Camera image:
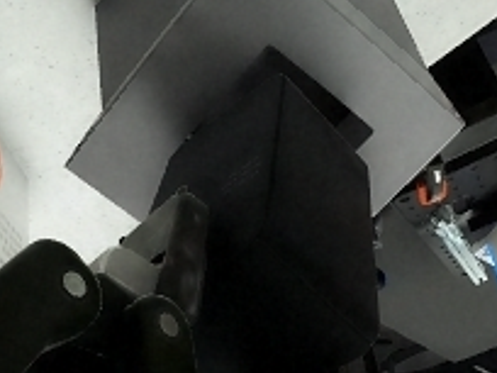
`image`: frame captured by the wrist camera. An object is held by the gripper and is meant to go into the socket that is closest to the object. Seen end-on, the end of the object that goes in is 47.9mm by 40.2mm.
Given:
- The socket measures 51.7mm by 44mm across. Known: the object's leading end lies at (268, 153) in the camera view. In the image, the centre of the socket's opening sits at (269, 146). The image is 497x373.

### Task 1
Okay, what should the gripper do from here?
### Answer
Swing the object's back end 3° right and 9° towards the camera, pivoting on its leading end. Roll it 9° counterclockwise, as seen from its back end. Then guide it straight in.

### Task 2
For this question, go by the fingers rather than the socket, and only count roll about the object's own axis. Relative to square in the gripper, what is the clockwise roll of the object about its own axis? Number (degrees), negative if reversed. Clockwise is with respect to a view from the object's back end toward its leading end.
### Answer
1
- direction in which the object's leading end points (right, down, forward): [0.12, -0.52, 0.84]
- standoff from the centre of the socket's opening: 4.6 mm
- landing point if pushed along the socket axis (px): (268, 147)
